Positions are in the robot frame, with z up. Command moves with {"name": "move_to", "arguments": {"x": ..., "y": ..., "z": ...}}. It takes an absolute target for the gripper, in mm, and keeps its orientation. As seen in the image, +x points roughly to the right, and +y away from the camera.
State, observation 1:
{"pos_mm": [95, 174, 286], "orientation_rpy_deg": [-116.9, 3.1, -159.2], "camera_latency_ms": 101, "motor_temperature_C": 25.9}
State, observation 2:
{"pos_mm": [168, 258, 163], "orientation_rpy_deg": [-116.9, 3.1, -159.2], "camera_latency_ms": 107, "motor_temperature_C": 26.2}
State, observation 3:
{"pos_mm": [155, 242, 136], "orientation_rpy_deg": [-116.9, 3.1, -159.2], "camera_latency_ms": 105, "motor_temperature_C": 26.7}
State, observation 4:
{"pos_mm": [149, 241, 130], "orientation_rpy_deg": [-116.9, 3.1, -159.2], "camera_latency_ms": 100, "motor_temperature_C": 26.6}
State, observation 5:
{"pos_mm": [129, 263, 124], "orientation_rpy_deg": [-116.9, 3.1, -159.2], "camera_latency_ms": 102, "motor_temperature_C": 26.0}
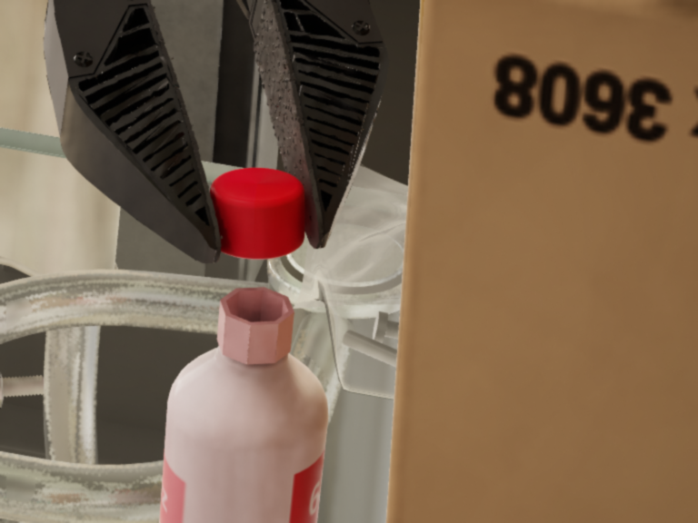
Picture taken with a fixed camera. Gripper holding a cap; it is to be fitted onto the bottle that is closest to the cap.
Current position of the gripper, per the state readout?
[129, 263, 124]
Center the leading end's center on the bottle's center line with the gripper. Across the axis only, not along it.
{"name": "move_to", "arguments": {"x": 131, "y": 260, "z": 124}}
